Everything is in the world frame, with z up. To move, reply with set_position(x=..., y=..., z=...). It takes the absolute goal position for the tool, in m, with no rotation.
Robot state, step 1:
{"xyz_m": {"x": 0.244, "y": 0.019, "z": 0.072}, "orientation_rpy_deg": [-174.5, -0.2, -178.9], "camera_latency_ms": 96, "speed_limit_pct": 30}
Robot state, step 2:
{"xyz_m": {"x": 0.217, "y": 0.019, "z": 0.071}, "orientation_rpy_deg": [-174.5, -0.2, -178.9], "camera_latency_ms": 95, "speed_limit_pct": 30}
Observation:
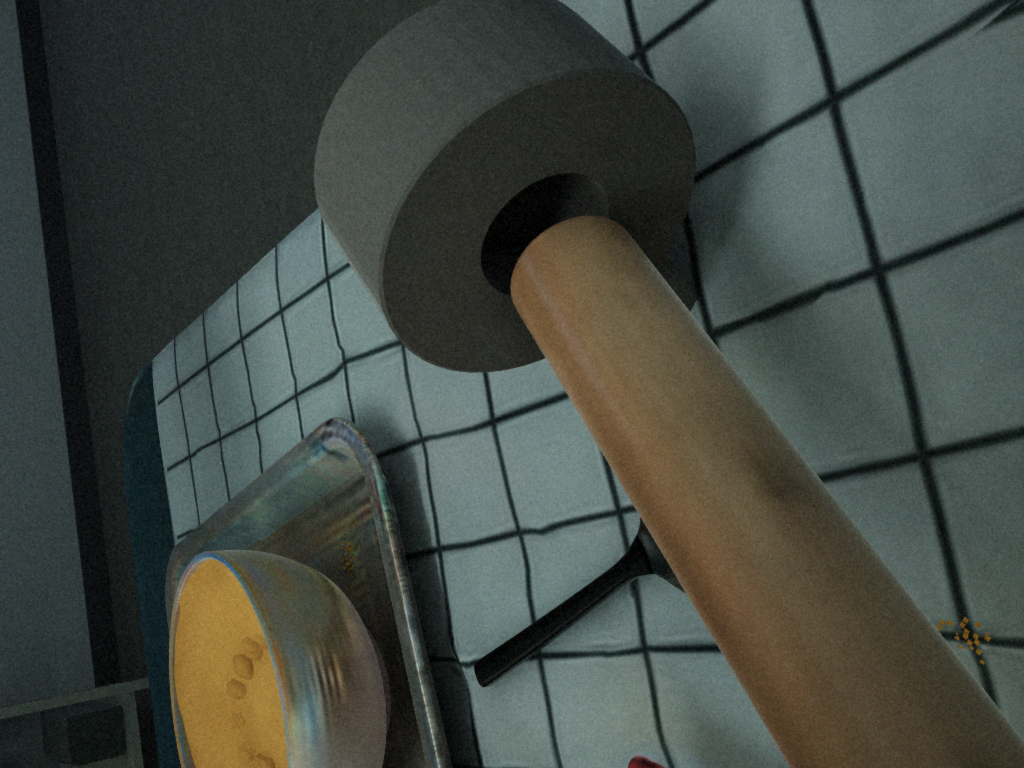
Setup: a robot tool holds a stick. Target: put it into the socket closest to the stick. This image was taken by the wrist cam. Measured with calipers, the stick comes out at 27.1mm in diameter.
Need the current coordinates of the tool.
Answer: {"x": 0.217, "y": 0.019, "z": 0.071}
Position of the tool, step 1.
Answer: {"x": 0.244, "y": 0.019, "z": 0.072}
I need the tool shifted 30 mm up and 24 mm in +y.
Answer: set_position(x=0.217, y=0.043, z=0.101)
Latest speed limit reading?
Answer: 30%
